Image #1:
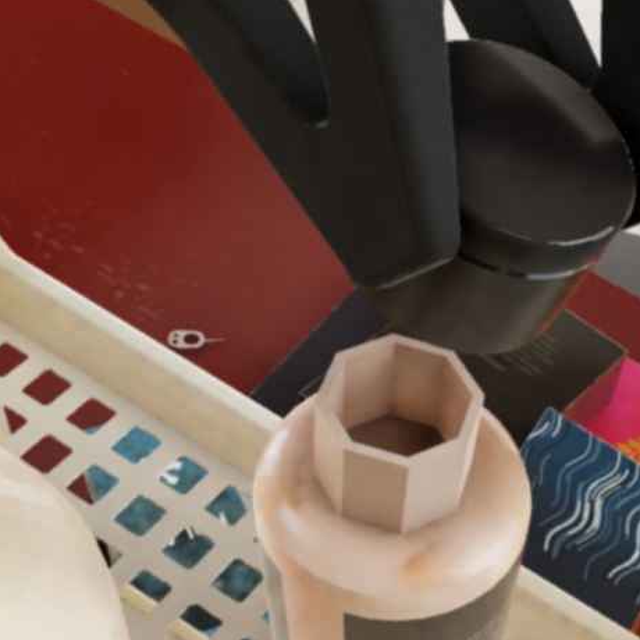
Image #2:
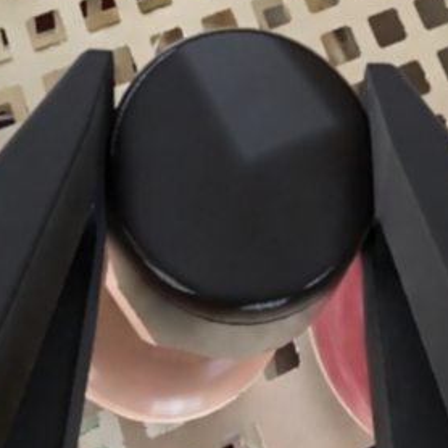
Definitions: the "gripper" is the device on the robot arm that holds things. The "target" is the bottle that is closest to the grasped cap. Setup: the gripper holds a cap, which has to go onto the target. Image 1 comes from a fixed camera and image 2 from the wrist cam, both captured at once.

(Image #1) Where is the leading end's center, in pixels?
[452, 251]
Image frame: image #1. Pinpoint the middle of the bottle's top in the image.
[400, 397]
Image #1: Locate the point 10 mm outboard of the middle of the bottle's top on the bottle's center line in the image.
[405, 346]
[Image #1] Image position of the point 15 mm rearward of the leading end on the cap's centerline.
[507, 160]
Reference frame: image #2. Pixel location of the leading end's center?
[227, 218]
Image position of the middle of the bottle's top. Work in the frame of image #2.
[198, 260]
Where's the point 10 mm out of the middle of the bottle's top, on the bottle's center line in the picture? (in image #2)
[212, 260]
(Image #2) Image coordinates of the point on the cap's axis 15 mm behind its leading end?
[230, 172]
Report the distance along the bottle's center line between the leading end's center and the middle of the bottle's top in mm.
28.7 mm
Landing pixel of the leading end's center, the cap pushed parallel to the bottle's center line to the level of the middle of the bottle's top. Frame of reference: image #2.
[184, 226]
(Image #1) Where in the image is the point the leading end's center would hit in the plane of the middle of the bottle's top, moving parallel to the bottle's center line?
[430, 412]
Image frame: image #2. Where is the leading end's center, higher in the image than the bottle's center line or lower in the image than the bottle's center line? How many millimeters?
higher, 4.0 mm
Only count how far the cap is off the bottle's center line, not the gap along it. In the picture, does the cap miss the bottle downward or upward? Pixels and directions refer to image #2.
It misses upward in the picture.
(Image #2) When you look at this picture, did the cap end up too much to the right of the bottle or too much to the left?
left
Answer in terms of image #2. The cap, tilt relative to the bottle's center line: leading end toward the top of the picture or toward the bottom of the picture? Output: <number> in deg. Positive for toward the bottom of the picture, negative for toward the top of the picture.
13.5
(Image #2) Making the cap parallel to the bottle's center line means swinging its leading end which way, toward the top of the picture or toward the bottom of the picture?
up
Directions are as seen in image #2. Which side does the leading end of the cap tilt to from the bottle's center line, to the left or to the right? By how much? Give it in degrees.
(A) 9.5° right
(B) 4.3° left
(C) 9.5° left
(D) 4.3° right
A
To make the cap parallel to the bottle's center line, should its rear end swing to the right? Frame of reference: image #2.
yes
